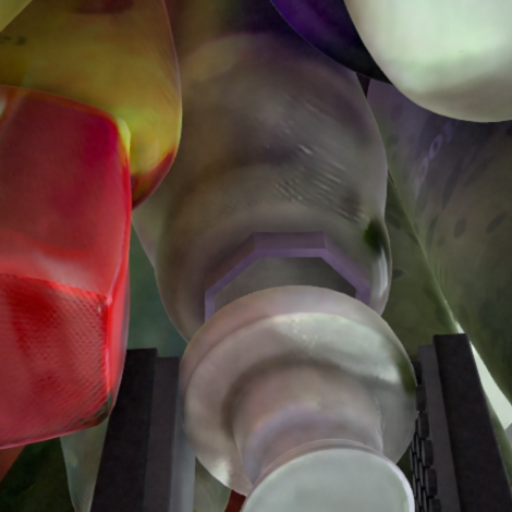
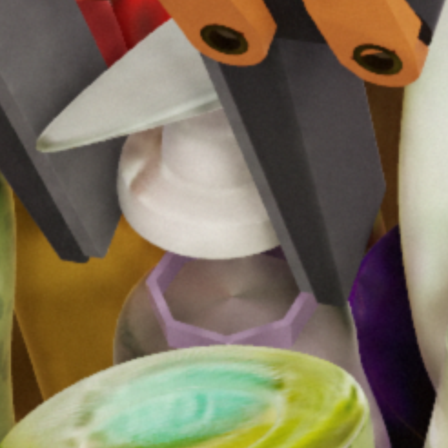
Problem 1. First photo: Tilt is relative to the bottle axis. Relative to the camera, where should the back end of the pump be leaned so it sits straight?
Away from the camera

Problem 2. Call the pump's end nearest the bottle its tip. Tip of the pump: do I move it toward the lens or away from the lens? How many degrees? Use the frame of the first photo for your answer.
Toward the lens, 2°

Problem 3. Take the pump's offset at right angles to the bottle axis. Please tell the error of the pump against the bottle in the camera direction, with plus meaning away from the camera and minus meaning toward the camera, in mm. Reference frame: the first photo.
-2 mm

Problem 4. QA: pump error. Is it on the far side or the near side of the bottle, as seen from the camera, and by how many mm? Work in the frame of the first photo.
Near side, 2 mm

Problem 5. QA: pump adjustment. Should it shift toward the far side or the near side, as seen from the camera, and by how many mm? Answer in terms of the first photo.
Far side, 2 mm
